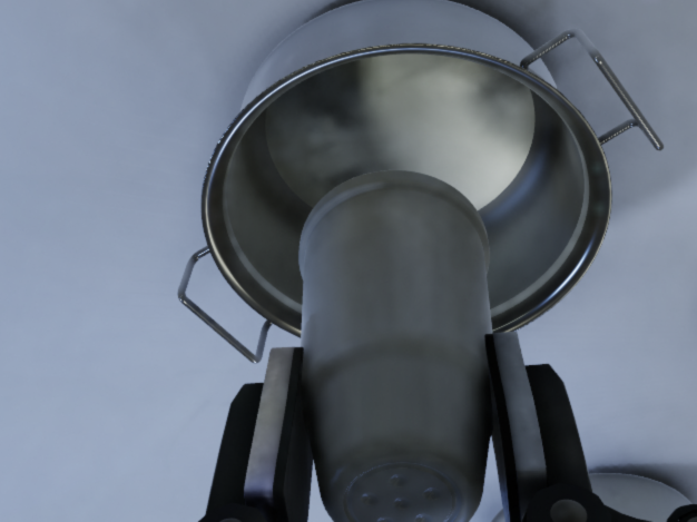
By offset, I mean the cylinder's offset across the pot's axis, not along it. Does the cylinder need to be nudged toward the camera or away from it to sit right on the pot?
Toward it
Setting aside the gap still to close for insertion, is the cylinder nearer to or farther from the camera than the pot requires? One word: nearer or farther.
farther
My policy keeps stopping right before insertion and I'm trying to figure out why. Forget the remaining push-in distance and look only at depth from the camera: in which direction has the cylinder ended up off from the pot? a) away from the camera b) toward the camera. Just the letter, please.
a
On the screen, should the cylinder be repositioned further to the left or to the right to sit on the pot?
It should be repositioned further to the right.
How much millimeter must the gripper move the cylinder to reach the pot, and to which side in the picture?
3.5 mm to the right
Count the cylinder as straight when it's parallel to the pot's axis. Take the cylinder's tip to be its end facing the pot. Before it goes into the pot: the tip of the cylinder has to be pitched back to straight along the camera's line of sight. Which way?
Toward the lens
